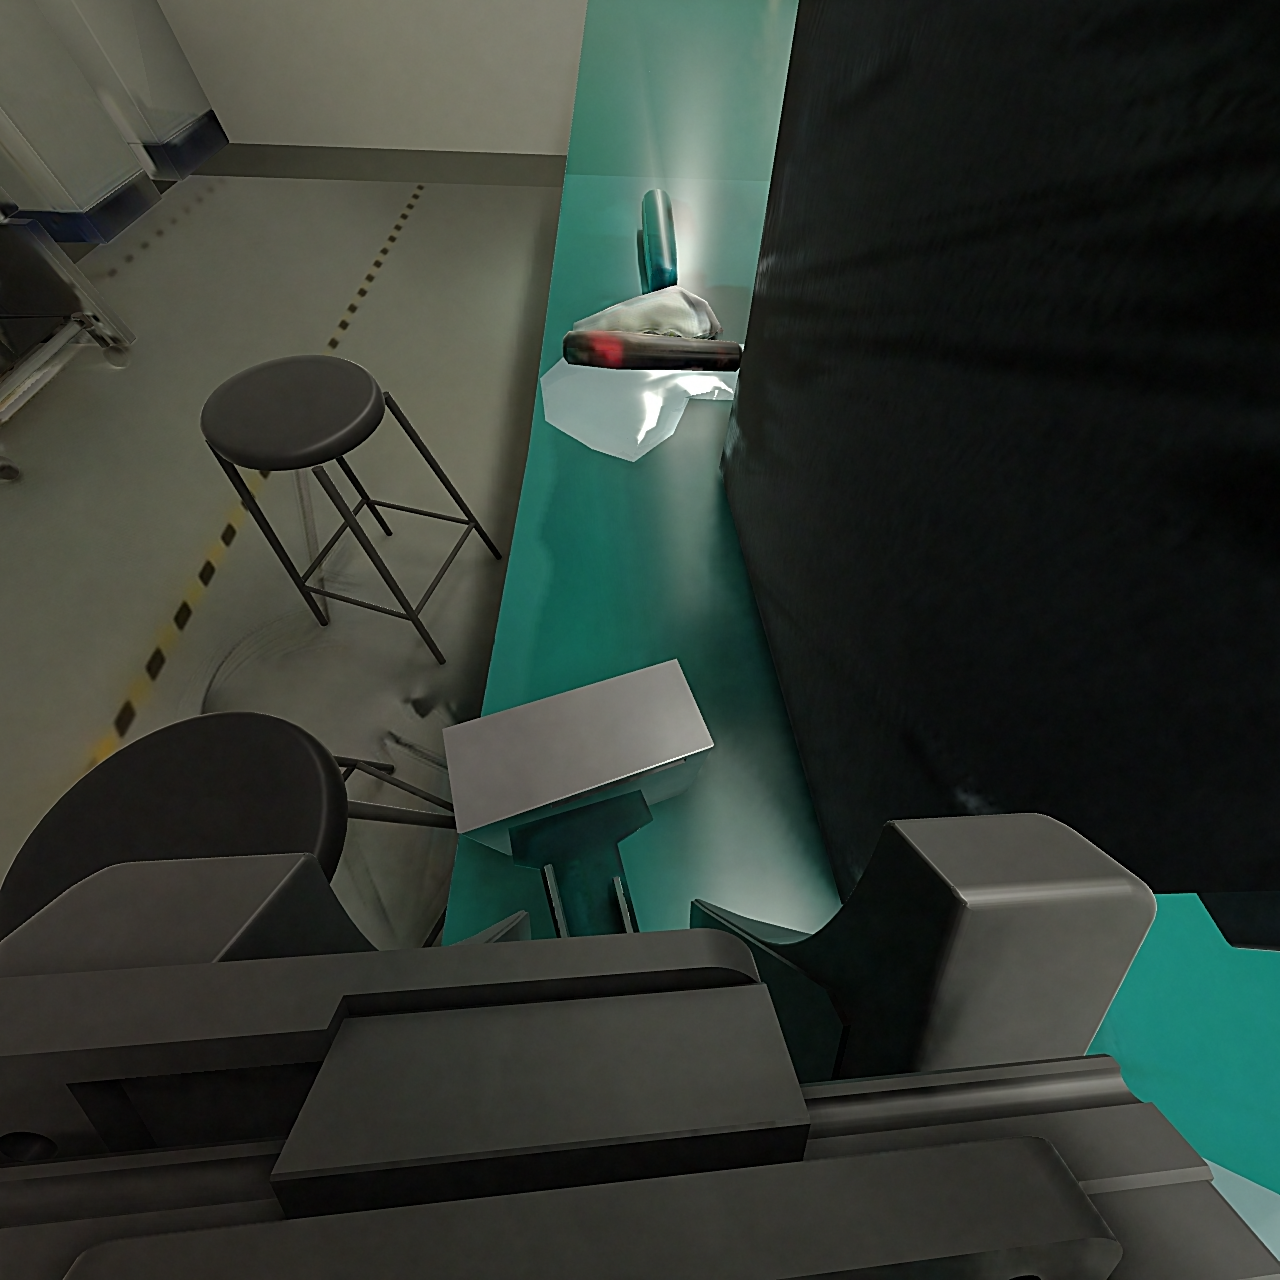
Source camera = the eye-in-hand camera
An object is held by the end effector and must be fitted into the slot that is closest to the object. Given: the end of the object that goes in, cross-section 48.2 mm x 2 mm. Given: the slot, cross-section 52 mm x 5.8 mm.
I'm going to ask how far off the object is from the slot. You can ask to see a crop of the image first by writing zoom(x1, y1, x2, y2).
zoom(400, 570, 820, 990)
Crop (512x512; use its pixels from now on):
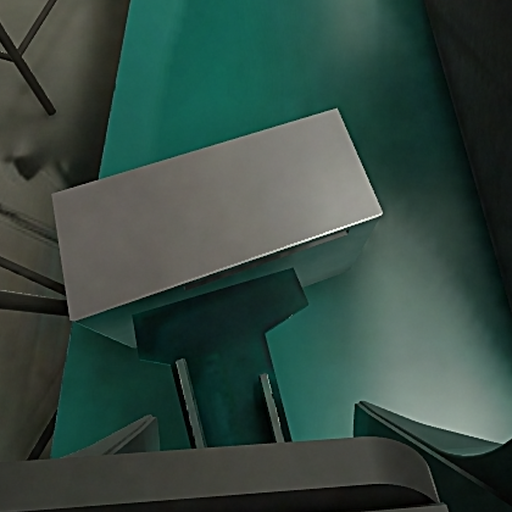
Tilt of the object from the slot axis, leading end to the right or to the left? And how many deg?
right, 0.4°
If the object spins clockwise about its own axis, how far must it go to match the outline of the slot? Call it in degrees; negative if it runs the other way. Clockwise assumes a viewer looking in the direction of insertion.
-3.1
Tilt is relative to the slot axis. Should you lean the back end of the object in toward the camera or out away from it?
away
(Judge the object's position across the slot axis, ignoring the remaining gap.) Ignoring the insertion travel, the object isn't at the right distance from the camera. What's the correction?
Move it farther from the camera.
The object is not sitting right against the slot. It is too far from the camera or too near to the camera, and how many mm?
Too near to the camera, by 2.5 mm.
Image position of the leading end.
x=214, y=289
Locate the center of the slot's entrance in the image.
x=268, y=259
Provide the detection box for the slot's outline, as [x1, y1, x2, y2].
[182, 229, 349, 290]
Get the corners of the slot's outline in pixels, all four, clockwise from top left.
x=182, y=287, x=349, y=229, x=347, y=234, x=185, y=290
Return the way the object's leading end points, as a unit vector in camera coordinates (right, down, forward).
[-0.32, -0.79, 0.52]
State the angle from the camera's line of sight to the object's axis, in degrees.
74.8°
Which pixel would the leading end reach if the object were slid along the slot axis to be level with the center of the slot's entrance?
x=211, y=277
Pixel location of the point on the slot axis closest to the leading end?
x=272, y=270
